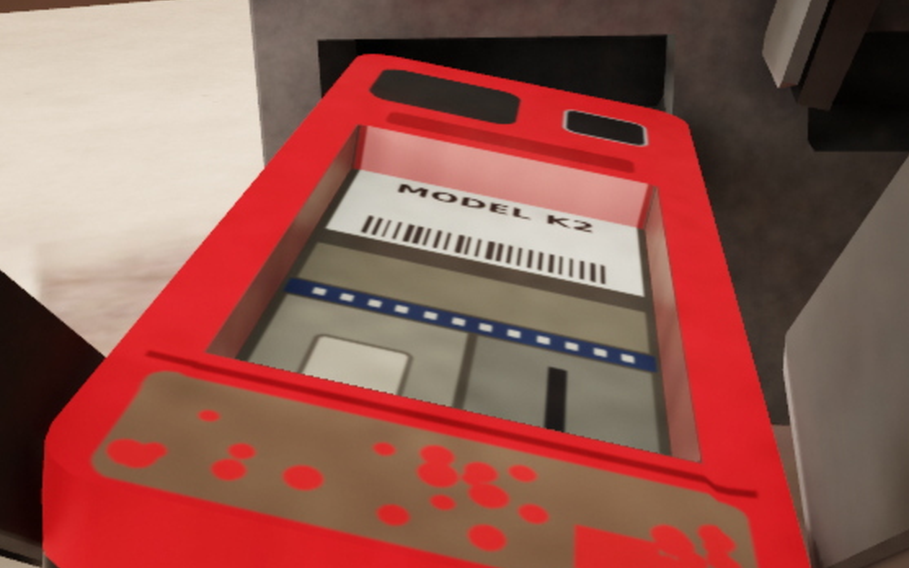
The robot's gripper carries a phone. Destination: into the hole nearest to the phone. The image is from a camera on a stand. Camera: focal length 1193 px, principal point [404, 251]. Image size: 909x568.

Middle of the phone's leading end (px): [513, 123]
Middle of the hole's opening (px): [492, 95]
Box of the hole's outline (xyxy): [317, 34, 675, 151]
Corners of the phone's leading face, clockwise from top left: [372, 52], [675, 113], [653, 194], [359, 133]
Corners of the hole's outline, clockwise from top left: [317, 39], [675, 34], [671, 151], [325, 150]
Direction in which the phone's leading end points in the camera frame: [0.14, -0.37, 0.92]

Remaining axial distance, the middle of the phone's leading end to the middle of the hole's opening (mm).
Can't tell exactly when looking along the axis: probably 0 to 11 mm. A side view would help.
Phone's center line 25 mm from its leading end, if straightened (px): [497, 174]
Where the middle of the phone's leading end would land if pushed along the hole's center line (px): [514, 120]

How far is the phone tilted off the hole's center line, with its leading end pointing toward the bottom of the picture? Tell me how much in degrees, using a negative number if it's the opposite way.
0

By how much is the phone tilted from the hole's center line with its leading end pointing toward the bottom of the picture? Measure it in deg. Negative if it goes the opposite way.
0

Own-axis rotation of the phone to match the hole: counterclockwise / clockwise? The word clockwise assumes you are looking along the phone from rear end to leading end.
Counterclockwise

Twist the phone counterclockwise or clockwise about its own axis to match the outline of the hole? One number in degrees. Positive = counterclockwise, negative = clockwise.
12

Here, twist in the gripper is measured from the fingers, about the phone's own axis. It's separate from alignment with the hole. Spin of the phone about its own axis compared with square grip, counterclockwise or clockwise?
Clockwise

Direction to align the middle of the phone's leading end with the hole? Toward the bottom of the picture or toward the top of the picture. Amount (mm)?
3.6 mm up

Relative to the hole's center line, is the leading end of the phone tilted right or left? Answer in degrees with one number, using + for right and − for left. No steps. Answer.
-1

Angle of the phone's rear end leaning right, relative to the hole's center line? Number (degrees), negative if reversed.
1
